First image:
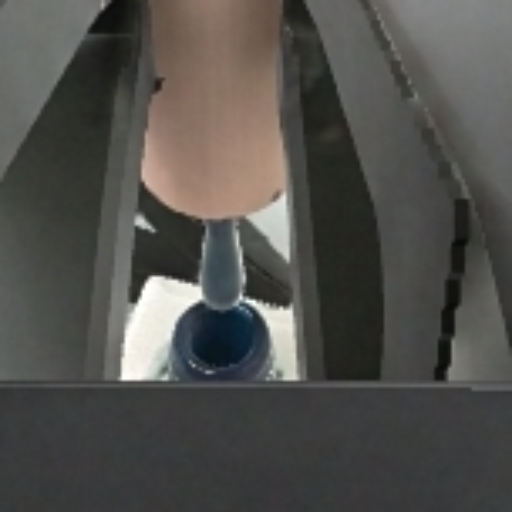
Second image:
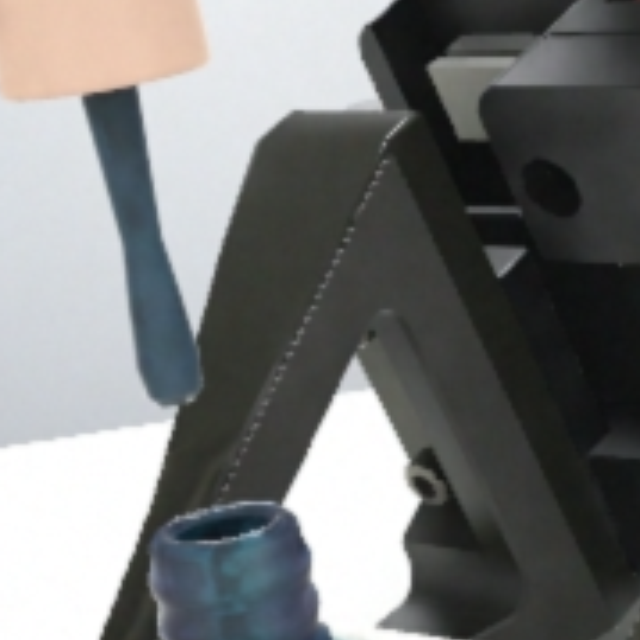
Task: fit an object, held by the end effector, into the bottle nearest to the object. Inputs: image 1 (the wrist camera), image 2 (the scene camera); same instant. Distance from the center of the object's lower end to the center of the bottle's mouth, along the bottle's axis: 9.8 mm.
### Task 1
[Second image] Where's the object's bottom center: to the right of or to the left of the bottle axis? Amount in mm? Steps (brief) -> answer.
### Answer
Bottom at (177, 403), bottle at (222, 523)
Gap along the axis ≈ 9.8 mm
Pushed straight in, it lands at (201, 525)
Its miss has a component of 20.7 px to the left
Scale that way ≈ 13.34 px/mm
Offset = 20.7 / 13.34 = 1.6 mm
Answer: Left, 1.6 mm

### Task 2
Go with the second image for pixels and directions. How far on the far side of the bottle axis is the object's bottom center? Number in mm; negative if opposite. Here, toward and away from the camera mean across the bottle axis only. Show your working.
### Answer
The second image: bottom at (177, 403), bottle at (222, 523)
The first image: bottom at (222, 298), bottle at (221, 334)
Let g be the gap along the axis, d the offset away from the second image's camera, and s the offset to the right in the second image
s ≈ -1.5 mm
In the second image it looks 9.7 mm out along the axis: 0.96 g + 0.28 d = 9.7
In the first image it looks 0.2 mm across the axis (right is positive): -0.84 d - 0.55 s = 0.2
Solving: g = 9.9 mm, d = 0.7 mm
Answer: 0.7

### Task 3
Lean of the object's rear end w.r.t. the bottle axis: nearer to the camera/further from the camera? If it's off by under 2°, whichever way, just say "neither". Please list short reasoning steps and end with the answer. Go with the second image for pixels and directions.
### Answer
Bottom at (177, 403)
20 mm back along its center line: (121, 145)
If it were straight, that would be at (126, 145)
The difference has a component of 0.6 px further from the camera
At about 1.87 px/mm, that's 0.6 / 1.87 = 0.3 mm
Its rear end leans asin(0.3 / 20) = 1° that way, so its bottom points nearer to the camera
Answer: neither

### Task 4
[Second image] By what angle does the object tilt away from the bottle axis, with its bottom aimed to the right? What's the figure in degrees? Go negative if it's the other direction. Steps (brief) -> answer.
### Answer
Bottom at (177, 403)
20 mm back along its center line: (121, 145)
If it were straight, that would be at (126, 145)
The difference has a component of 5.6 px to the left
At about 13.88 px/mm, that's 5.6 / 13.88 = 0.4 mm
Its rear end leans asin(0.4 / 20) = 1° that way, so its bottom points to the right
Answer: 1

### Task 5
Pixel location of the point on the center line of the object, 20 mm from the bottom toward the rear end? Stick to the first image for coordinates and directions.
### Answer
(219, 185)

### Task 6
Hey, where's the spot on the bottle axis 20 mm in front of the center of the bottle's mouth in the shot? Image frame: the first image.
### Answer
(219, 228)

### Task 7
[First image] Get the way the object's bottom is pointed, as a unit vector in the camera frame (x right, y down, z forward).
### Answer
[0.01, 0.71, 0.70]

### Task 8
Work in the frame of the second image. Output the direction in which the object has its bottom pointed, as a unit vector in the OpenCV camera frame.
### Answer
[0.15, 0.96, 0.25]

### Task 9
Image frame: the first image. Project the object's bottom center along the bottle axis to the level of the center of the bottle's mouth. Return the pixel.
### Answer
(223, 347)

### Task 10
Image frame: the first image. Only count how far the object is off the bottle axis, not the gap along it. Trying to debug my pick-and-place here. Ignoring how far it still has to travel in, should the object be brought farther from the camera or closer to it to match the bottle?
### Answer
Farther

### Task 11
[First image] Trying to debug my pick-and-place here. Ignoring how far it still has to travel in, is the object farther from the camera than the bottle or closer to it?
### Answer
Closer
